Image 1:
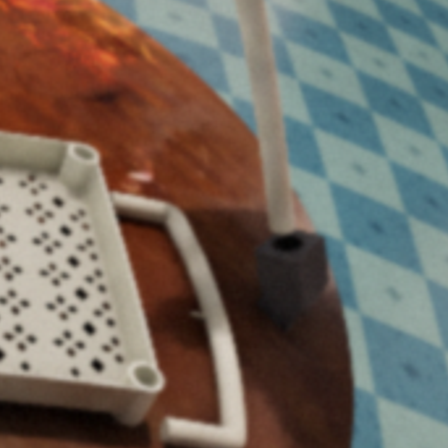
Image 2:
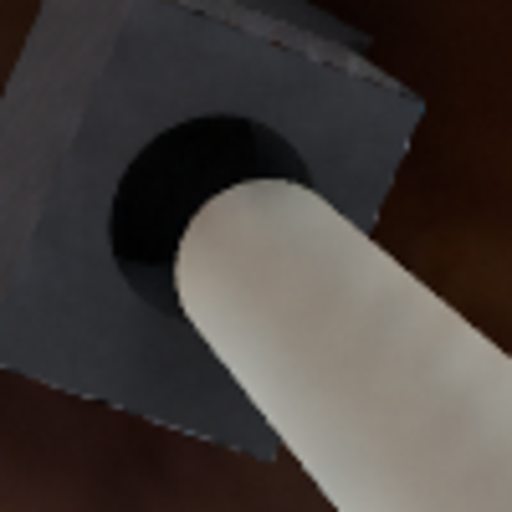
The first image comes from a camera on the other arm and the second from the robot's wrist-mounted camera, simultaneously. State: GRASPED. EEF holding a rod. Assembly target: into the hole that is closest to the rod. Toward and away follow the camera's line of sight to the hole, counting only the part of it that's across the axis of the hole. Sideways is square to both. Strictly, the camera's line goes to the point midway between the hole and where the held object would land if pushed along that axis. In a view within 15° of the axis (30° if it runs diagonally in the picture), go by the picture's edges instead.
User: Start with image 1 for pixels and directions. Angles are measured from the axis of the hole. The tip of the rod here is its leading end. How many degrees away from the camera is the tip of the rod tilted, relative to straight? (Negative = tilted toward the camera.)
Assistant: 4°
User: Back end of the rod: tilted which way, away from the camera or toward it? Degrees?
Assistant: Toward the camera, 4°
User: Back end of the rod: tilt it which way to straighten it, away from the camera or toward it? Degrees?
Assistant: Away from the camera, 4°
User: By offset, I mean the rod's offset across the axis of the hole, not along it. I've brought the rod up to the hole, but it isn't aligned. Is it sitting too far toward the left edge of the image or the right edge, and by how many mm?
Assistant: The left edge, 1.8 mm
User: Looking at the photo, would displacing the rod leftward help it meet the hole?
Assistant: No
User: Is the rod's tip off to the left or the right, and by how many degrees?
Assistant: The left, 4°
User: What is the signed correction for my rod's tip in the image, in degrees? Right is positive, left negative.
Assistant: 4°
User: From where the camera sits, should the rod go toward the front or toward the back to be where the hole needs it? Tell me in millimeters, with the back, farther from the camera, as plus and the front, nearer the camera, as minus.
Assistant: -2.7 mm
